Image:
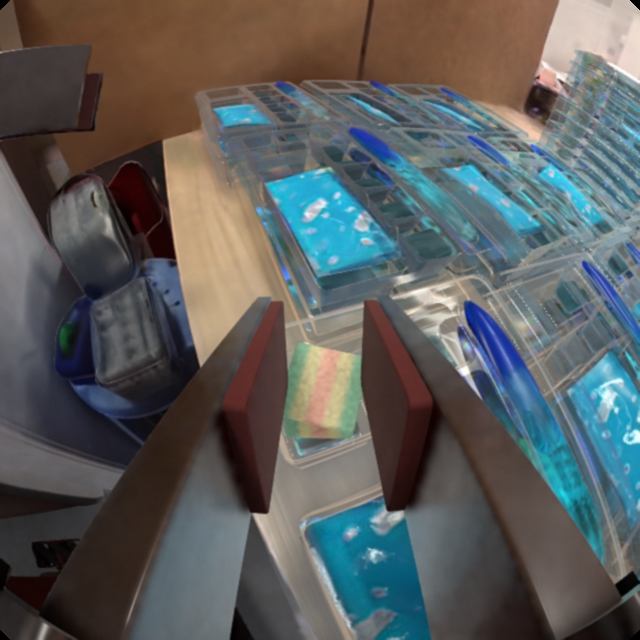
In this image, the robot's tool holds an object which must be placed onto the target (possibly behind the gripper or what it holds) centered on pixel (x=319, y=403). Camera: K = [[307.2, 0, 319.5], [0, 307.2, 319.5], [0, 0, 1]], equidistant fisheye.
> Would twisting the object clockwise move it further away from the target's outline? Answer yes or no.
Yes

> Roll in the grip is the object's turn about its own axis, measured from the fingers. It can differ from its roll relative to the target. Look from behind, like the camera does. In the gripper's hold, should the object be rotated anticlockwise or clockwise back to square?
It should be rotated anticlockwise by 14.7 degrees.
